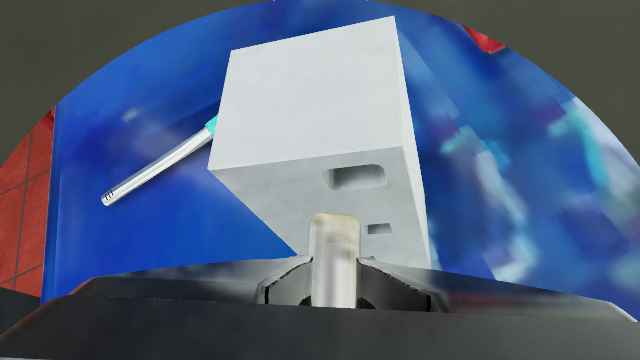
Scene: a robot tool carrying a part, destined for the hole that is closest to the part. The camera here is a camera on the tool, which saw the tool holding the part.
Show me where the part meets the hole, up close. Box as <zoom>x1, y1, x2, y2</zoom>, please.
<zoom>230, 150, 420, 340</zoom>
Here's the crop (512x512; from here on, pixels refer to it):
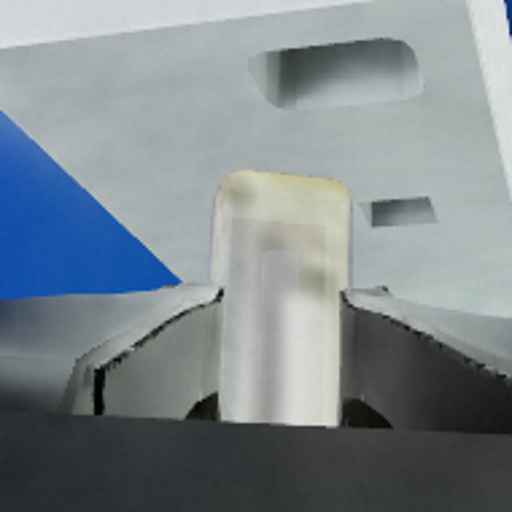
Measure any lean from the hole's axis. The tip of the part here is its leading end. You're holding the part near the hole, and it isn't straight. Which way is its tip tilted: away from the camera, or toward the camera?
toward
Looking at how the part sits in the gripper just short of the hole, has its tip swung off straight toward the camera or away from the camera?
Its tip has swung 4° toward the camera.
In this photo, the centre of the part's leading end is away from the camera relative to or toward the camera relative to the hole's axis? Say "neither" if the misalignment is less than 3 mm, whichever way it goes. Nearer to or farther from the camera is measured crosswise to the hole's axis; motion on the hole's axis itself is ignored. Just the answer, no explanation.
neither
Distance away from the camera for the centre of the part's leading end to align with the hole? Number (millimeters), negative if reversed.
-2
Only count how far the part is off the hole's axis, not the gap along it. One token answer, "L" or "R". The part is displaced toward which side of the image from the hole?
L
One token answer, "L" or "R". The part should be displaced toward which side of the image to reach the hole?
R
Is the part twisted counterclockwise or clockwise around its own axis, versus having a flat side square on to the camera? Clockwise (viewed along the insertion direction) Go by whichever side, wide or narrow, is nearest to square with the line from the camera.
clockwise
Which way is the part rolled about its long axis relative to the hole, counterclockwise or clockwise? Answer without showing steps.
clockwise
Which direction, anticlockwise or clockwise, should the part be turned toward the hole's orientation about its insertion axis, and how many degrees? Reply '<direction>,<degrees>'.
anticlockwise,26
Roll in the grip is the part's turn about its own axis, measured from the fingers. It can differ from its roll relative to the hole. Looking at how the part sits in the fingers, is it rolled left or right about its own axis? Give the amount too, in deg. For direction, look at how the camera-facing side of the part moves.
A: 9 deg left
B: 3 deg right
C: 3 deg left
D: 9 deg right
D
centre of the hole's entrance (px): (336, 76)
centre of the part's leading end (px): (281, 182)
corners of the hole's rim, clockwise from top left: (238, 54), (408, 34), (428, 97), (273, 112)
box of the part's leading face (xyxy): [212, 161, 354, 201]
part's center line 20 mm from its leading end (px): (275, 367)
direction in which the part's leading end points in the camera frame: [0.05, -0.91, 0.42]
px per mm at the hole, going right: 8.8
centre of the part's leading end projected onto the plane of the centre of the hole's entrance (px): (284, 83)
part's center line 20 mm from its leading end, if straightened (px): (277, 364)
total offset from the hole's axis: 6 mm
